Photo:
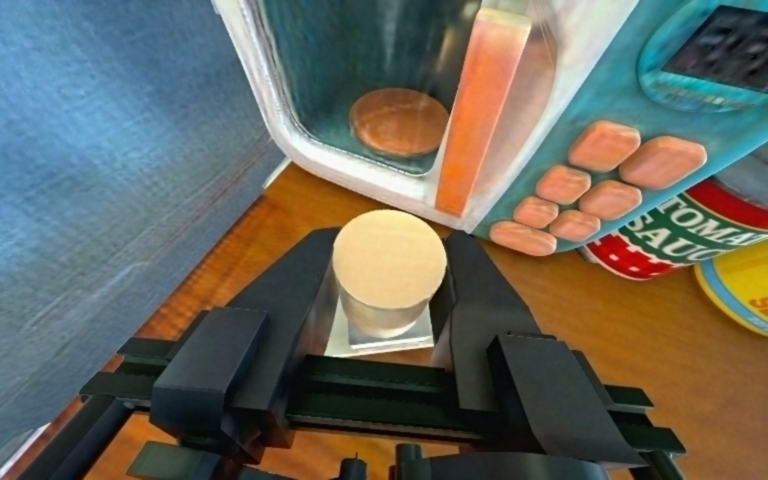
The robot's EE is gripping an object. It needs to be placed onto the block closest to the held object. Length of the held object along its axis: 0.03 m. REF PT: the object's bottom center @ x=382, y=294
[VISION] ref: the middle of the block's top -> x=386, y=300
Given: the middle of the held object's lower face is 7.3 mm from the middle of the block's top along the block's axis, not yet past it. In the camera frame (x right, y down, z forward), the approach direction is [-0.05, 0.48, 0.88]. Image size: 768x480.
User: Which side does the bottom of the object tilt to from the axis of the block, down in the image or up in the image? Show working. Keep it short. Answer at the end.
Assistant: Bottom at x=382, y=294
20 mm back along its center line: x=386, y=269
If it were straight, that would be at x=385, y=275
The difference has a component of 6.1 px up in the image
At about 3.26 px/mm, that's 6.1 / 3.26 = 1.9 mm
Its top leans asin(1.9 / 20) = 5° that way, so its bottom points down in the image
Answer: down
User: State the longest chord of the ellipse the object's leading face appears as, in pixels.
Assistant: 82
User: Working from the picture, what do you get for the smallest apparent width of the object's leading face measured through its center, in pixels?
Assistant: 78
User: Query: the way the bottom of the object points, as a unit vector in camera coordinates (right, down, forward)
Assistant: [-0.07, 0.56, 0.83]
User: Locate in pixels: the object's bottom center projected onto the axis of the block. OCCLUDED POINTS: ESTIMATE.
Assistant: x=388, y=295
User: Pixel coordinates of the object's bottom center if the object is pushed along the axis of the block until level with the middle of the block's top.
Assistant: x=381, y=300
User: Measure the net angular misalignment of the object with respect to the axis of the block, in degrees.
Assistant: 5
